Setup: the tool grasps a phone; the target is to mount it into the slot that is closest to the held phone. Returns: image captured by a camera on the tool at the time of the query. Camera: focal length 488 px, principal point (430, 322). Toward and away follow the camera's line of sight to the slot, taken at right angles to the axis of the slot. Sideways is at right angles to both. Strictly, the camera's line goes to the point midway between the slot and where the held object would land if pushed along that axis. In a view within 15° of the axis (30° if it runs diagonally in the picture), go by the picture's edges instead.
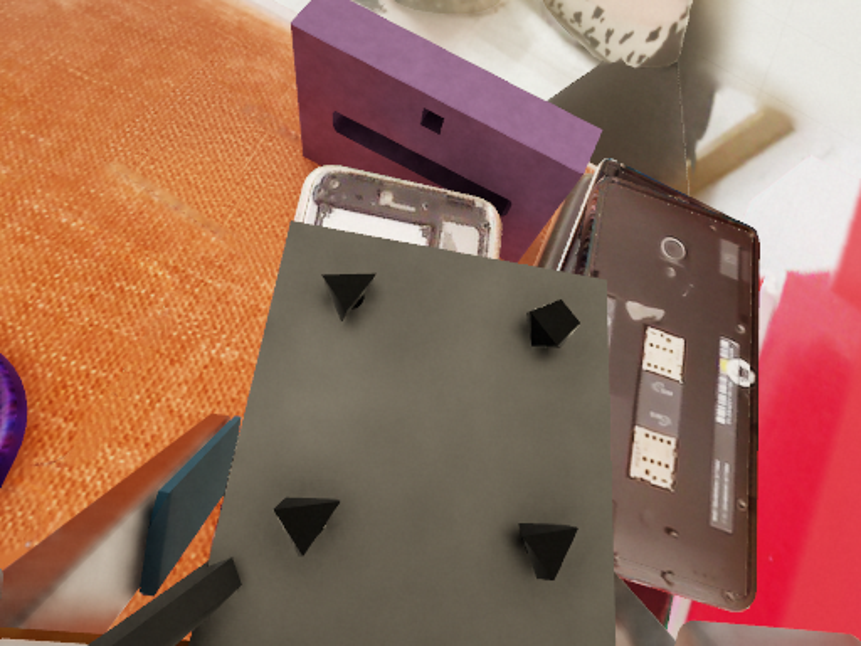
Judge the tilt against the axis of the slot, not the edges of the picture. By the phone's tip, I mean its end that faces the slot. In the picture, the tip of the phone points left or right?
left
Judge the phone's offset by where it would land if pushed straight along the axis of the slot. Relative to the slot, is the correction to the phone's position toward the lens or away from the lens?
Toward the lens
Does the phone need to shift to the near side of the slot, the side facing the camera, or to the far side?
near
